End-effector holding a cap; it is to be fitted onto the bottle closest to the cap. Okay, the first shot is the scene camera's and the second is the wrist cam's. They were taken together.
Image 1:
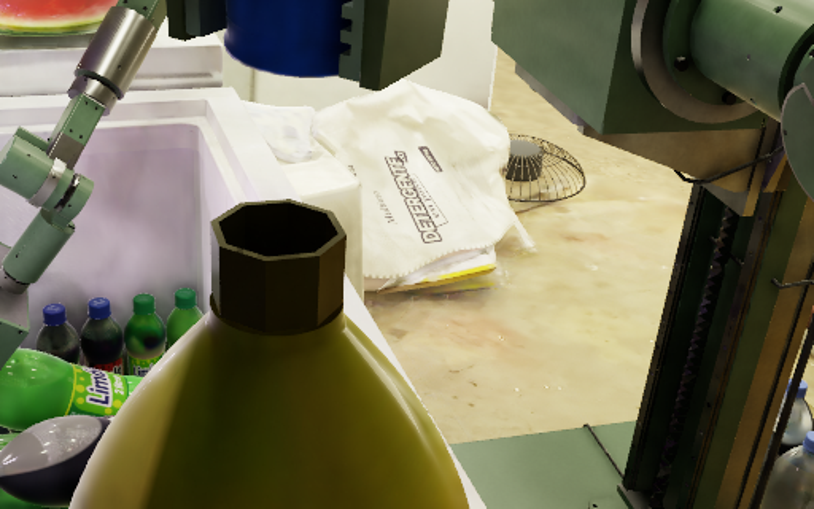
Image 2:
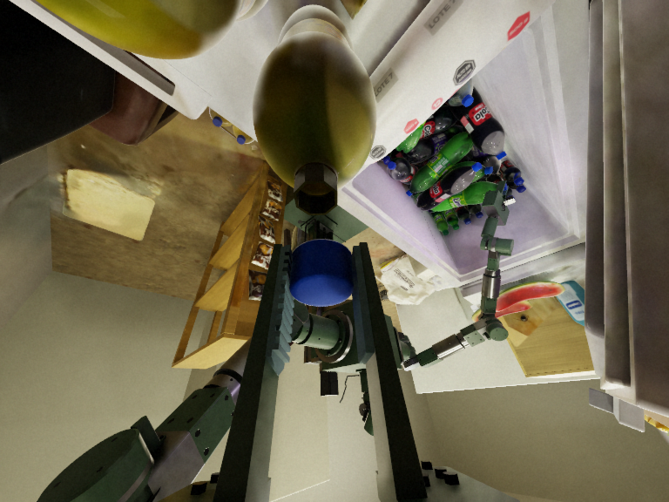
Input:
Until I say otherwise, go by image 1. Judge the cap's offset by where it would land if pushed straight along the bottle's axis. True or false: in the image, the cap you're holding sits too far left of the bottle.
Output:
False

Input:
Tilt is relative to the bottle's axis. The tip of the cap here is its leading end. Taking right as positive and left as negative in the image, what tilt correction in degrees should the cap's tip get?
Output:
-3°

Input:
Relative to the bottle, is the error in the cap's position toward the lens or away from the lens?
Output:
Away from the lens

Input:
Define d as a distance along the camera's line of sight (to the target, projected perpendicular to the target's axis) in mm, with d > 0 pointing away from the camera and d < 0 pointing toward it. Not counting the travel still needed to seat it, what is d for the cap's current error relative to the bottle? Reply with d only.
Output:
12.5

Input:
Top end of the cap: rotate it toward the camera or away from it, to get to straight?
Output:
Away

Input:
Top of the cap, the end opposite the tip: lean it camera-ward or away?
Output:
Away
